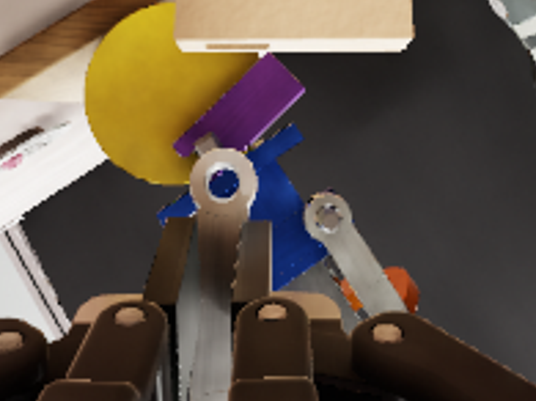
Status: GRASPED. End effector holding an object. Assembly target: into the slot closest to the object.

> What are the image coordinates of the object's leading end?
(224, 149)

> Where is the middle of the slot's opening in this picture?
(237, 46)

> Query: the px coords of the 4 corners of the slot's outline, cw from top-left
(202, 43), (269, 43), (270, 49), (205, 49)

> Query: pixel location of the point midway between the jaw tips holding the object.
(221, 265)

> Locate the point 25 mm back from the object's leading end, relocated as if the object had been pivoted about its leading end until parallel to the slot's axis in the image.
(222, 258)

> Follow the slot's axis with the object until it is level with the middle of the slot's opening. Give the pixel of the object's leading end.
(226, 42)

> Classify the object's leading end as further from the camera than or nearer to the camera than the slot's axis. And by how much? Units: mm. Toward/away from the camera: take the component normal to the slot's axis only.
Can't tell exactly from this view: probably between 6.0 mm nearer and 8.0 mm further. I'd look again from closer, or from another side.

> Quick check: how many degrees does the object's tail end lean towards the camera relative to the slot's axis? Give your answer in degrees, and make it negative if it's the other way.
4

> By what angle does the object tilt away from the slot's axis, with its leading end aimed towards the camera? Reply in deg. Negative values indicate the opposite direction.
-4
